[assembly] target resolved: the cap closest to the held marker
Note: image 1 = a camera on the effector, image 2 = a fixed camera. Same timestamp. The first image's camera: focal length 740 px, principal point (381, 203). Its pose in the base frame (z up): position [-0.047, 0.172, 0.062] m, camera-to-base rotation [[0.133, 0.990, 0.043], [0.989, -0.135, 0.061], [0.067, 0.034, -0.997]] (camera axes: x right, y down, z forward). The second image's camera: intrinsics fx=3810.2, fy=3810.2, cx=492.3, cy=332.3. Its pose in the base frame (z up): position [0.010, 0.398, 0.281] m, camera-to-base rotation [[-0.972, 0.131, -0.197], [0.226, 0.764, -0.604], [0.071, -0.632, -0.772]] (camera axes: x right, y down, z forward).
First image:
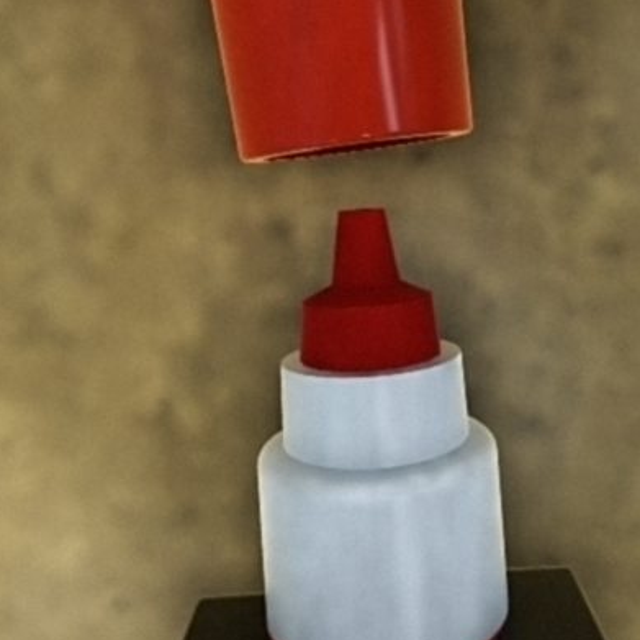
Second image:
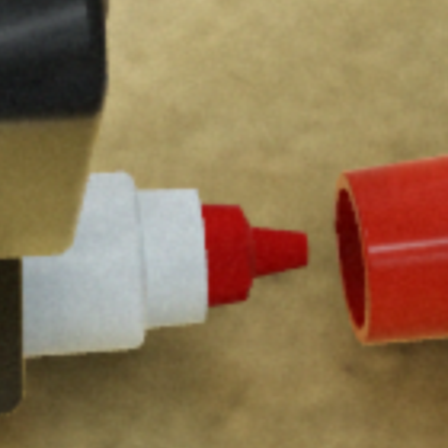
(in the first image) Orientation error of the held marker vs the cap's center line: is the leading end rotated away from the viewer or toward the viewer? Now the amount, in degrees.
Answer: 1.1° away
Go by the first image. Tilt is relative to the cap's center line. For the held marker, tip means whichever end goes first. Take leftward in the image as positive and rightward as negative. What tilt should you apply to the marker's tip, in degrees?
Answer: 3.8°
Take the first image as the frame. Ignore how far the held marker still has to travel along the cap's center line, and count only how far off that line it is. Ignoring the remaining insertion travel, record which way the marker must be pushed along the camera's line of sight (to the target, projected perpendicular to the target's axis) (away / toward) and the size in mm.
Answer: Away, 2 mm
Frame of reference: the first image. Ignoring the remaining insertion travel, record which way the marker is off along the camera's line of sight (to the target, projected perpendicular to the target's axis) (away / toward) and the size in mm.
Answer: Toward, 2 mm
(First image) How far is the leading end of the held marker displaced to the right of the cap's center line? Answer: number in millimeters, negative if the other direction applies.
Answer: 0
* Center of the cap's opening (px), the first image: (357, 147)
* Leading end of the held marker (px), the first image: (361, 209)
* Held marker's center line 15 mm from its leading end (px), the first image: (375, 426)
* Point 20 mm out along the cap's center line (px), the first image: (394, 424)
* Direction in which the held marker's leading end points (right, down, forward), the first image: [-0.07, -1.00, -0.02]
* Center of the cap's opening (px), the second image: (351, 258)
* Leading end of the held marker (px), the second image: (306, 249)
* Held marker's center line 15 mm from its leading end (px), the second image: (145, 259)
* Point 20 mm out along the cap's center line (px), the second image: (139, 285)
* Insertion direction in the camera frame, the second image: [0.97, -0.13, 0.20]
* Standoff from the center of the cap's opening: 4 mm
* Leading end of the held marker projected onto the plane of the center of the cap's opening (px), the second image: (351, 243)
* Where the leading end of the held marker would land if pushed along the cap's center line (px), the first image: (352, 147)
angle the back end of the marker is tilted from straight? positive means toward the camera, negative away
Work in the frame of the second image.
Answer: -1.8°
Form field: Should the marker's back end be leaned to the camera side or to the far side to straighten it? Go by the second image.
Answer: The back end should be leaned 1.8° to the camera side.
